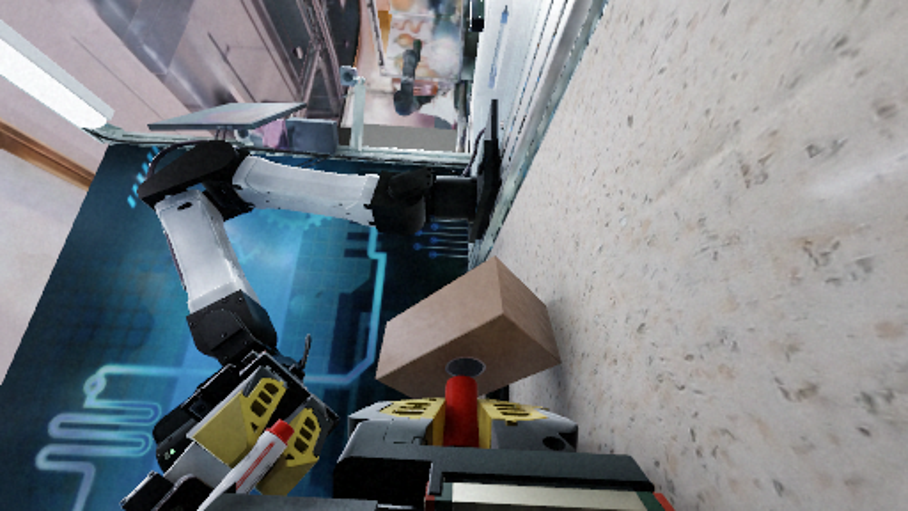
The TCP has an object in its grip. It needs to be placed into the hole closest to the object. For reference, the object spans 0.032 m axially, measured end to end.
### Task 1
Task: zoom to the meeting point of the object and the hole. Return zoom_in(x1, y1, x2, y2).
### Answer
zoom_in(380, 300, 560, 480)
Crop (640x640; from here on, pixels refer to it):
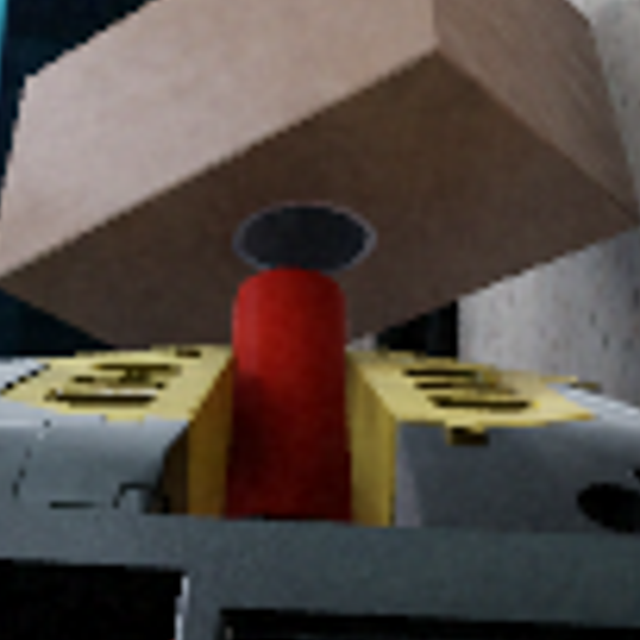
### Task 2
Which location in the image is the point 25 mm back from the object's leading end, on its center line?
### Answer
(288, 482)
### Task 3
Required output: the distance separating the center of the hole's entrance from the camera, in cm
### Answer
18.2 cm
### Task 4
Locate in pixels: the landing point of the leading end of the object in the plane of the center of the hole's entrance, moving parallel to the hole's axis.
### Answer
(290, 236)
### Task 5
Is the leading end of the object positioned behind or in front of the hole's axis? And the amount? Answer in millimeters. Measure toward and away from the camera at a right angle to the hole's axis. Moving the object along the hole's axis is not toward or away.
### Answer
in front, 1 mm
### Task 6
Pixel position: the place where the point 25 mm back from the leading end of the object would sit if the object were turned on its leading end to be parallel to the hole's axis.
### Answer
(293, 491)
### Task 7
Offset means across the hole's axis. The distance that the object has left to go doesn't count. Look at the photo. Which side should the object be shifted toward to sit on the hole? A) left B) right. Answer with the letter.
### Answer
B
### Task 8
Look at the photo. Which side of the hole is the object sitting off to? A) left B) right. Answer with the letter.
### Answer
A
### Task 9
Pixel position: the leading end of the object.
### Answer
(291, 301)
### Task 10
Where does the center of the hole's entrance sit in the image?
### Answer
(304, 240)
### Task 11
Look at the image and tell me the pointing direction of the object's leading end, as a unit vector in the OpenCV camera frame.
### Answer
[0.04, -0.57, 0.82]
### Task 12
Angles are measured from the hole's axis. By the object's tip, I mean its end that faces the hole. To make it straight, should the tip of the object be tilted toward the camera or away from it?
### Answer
The tip should be tilted 5° toward the camera.
